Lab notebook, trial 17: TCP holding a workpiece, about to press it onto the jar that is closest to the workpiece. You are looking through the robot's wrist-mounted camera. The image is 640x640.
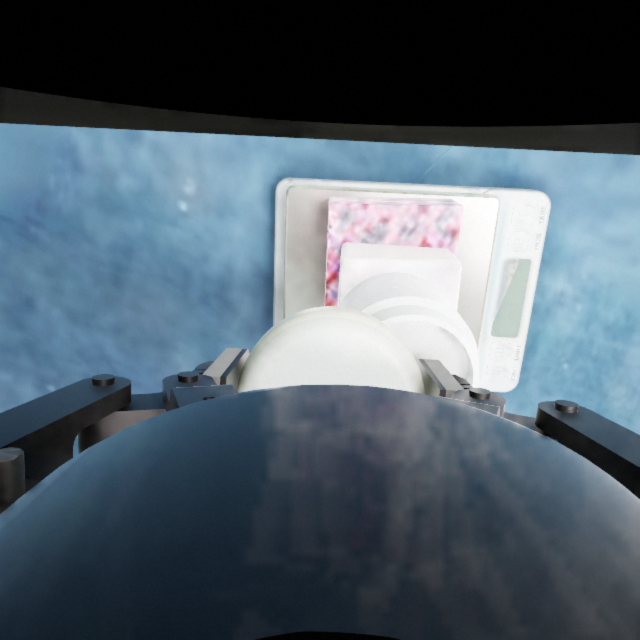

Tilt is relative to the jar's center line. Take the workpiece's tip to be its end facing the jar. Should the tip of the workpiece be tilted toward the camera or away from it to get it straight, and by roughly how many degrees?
Toward the camera, 9°
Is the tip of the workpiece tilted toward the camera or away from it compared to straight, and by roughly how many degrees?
Away from the camera, 9°
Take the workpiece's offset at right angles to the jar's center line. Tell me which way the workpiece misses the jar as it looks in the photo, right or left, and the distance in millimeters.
Left, 25 millimeters
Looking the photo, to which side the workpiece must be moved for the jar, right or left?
Right
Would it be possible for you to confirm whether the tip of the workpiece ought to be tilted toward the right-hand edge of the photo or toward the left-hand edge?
It ought to be tilted toward the right-hand edge.
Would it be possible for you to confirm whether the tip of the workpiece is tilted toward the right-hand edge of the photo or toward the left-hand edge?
It is tilted toward the left-hand edge.
